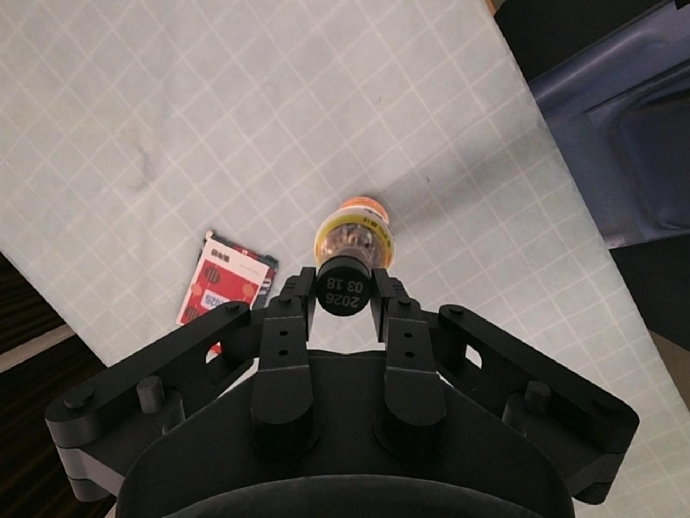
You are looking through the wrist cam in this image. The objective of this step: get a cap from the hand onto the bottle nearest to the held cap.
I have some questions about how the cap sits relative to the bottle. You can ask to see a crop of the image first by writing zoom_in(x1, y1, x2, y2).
zoom_in(290, 210, 390, 310)
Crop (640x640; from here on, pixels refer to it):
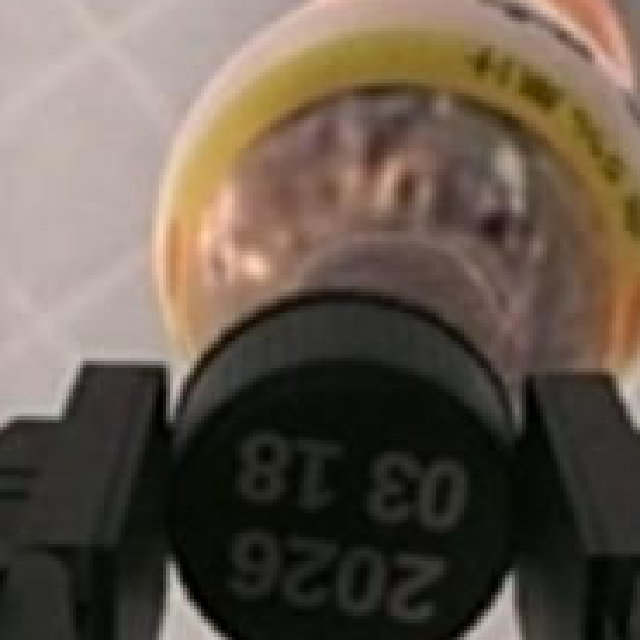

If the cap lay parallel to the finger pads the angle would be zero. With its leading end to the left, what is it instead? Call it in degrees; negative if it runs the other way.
0

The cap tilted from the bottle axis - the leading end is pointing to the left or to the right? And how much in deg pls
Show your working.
Leading end at (343, 447)
10 mm back along its center line: (344, 495)
If it were straight, that would be at (332, 487)
The difference has a component of 13.4 px to the right
At about 12.09 px/mm, that's 13.4 / 12.09 = 1.1 mm
Its tail end leans asin(1.1 / 10) = 6° that way, so its leading end points to the left
Final answer: Left, 6°

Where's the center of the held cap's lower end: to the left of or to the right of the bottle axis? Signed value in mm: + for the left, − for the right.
1.4

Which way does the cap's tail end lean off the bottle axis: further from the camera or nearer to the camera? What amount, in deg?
Further, 2°

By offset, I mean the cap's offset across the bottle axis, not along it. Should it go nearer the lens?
No

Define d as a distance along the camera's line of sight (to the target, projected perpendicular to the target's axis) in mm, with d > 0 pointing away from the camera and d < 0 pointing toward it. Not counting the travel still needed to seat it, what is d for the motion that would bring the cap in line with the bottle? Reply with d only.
1.8
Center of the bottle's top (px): (374, 394)
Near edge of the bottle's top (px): (406, 276)
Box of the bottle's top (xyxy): [249, 274, 499, 511]
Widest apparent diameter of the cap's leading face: 349 px
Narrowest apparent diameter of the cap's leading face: 318 px
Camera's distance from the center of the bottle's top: 19.0 cm
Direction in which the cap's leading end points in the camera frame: [-0.01, -0.33, 0.94]
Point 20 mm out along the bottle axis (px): (356, 463)
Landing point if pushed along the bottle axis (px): (364, 374)
